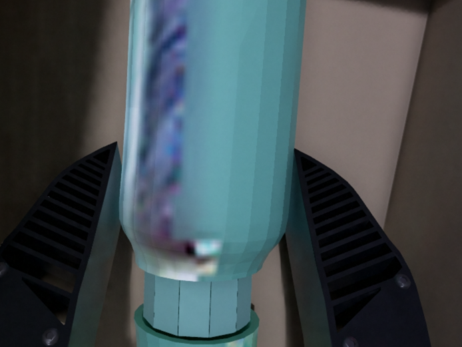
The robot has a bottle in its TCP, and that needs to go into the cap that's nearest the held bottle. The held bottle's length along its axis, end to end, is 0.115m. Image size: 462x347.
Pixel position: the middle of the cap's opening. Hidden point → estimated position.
(196, 315)

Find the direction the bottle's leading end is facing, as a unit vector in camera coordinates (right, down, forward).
[-0.04, 1.00, 0.06]

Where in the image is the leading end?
(197, 313)

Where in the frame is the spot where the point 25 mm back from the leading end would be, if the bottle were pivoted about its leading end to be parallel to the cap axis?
(201, 236)

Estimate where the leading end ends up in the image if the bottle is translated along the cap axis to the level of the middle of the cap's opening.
(197, 317)

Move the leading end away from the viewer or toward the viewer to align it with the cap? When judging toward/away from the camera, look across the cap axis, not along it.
away

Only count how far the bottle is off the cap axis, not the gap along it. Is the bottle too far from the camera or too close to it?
Too close to the camera, by 1.5 mm.

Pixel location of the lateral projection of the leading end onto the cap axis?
(197, 311)

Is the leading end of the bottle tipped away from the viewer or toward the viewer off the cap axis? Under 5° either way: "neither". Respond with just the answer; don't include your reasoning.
neither

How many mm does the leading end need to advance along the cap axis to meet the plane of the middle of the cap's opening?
1.3 mm

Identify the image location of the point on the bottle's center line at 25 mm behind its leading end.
(200, 236)

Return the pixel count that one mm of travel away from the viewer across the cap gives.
1.2
